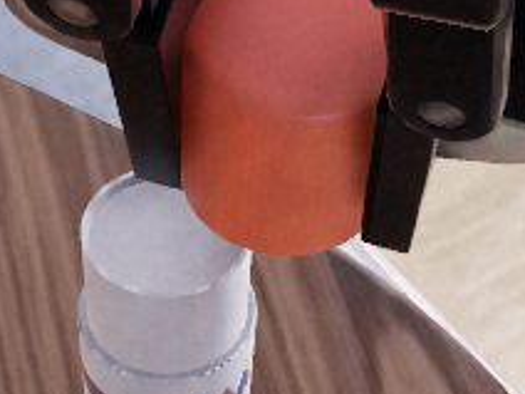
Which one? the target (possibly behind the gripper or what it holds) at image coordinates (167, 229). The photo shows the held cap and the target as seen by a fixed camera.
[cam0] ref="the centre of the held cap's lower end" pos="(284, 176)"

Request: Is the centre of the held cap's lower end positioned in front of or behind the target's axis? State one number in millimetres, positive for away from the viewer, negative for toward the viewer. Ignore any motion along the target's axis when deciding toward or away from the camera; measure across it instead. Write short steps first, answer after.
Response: Lower end at (284, 176), target at (167, 229)
Gap along the axis ≈ 17.0 mm
Pushed straight on, it lands at (276, 254)
Its miss has a component of 20.2 px toward the viewer
Scale that way ≈ 5.56 px/mm
Offset = 20.2 / 5.56 = 3.6 mm
Answer: -3.6

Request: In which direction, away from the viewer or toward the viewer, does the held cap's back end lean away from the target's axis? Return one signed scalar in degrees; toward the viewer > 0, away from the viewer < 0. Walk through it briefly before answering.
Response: If it were straight, the held cap would be seen about 41° from end-on
It's seen about 41° from end-on
Its back end leans 41 - 41 = 0°
Answer: 0
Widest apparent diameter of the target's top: 172 px
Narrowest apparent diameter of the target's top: 131 px
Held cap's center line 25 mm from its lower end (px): (296, 37)
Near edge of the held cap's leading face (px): (283, 257)
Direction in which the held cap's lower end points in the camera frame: [-0.16, 0.61, 0.78]
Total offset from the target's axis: 15.8 mm
